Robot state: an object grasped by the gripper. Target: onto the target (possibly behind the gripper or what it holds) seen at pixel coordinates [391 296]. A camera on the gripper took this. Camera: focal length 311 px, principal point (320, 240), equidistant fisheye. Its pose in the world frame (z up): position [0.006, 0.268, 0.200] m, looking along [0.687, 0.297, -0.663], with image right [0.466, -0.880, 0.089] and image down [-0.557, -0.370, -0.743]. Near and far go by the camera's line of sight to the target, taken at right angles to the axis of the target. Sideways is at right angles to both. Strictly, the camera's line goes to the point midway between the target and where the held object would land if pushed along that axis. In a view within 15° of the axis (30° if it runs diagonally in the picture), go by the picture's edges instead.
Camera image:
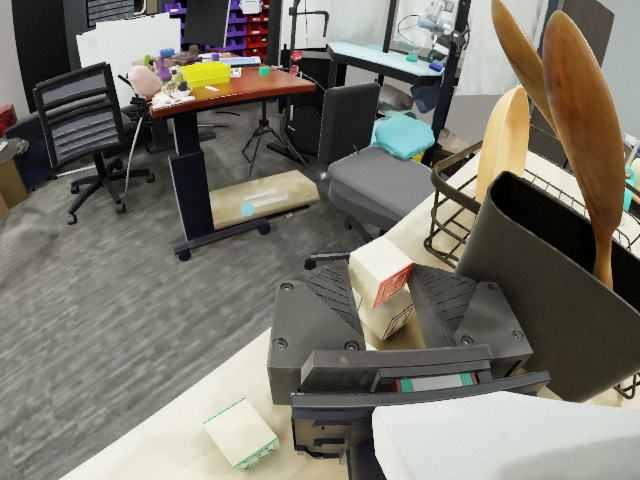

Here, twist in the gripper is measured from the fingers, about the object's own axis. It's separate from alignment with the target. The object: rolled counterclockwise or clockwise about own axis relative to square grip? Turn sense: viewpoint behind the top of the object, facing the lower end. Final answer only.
counterclockwise
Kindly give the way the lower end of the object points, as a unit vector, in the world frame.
[0.08, -0.02, -1.00]
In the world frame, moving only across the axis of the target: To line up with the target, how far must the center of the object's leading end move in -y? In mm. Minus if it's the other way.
13.9
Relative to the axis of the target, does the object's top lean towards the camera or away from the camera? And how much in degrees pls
towards, 4°
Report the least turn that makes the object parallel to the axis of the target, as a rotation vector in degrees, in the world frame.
[1, 4, 0]
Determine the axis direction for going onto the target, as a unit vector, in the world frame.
[0.00, 0.00, -1.00]
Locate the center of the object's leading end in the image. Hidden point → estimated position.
(374, 284)
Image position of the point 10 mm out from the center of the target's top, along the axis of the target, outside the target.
(395, 287)
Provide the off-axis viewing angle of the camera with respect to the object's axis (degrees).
38°
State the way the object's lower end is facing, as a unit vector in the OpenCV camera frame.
[-0.03, 0.71, 0.71]
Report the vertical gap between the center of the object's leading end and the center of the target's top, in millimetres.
8.7 mm
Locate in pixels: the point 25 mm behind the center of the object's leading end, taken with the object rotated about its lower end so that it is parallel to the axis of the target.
(382, 259)
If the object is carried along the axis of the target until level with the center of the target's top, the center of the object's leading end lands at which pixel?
(372, 292)
